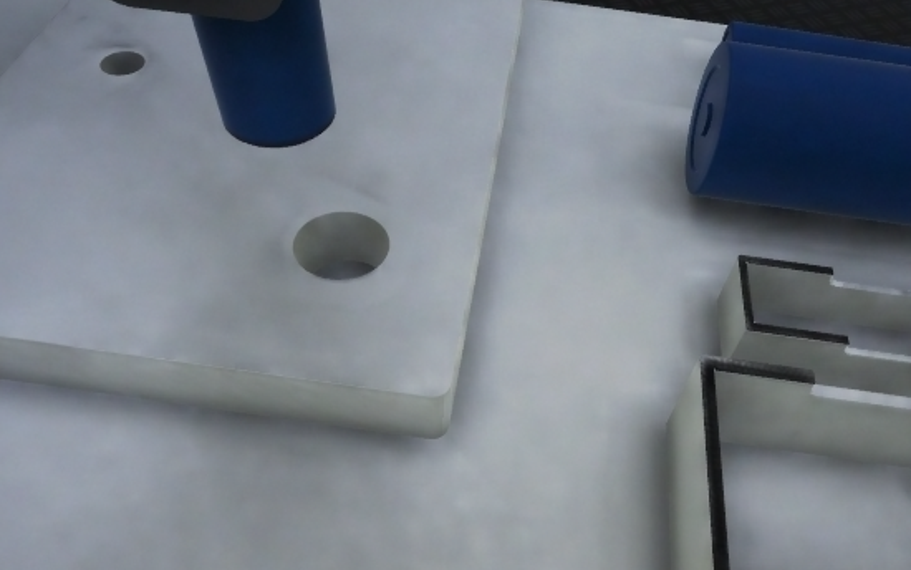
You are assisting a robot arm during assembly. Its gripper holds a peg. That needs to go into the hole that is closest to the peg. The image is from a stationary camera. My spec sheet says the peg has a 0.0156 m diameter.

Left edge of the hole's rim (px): (292, 249)
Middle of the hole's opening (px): (341, 243)
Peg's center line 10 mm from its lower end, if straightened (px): (268, 50)
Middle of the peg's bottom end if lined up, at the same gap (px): (322, 86)

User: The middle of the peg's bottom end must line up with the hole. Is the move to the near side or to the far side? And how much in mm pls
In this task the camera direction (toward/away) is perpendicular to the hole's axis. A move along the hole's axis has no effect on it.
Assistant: Far side, 6.1 mm

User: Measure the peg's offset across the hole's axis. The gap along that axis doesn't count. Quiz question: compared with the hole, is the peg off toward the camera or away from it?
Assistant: Toward it
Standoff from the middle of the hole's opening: 32.7 mm
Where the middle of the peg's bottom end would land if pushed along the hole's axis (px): (308, 272)
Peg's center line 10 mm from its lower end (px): (265, 50)
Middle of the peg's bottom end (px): (280, 115)

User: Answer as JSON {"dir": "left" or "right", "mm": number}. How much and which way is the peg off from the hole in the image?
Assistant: {"dir": "left", "mm": 6.5}
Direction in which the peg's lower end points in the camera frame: [-0.05, 0.60, 0.80]

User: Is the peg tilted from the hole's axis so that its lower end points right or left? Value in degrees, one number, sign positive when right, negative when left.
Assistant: 2
